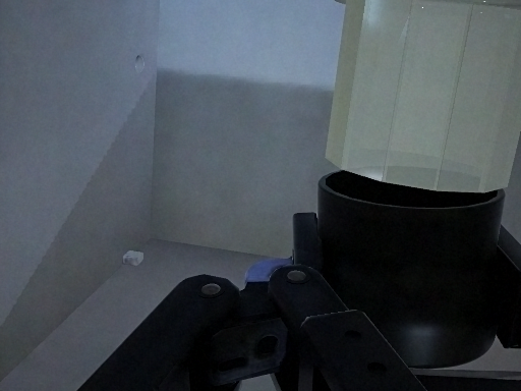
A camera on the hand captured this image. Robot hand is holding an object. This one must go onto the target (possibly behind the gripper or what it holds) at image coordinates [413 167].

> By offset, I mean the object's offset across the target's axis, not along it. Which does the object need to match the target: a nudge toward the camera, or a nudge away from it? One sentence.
It needs a nudge toward the camera.

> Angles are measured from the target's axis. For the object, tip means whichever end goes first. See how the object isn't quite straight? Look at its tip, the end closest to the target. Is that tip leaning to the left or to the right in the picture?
Left

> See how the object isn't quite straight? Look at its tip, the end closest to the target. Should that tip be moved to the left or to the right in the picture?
Right
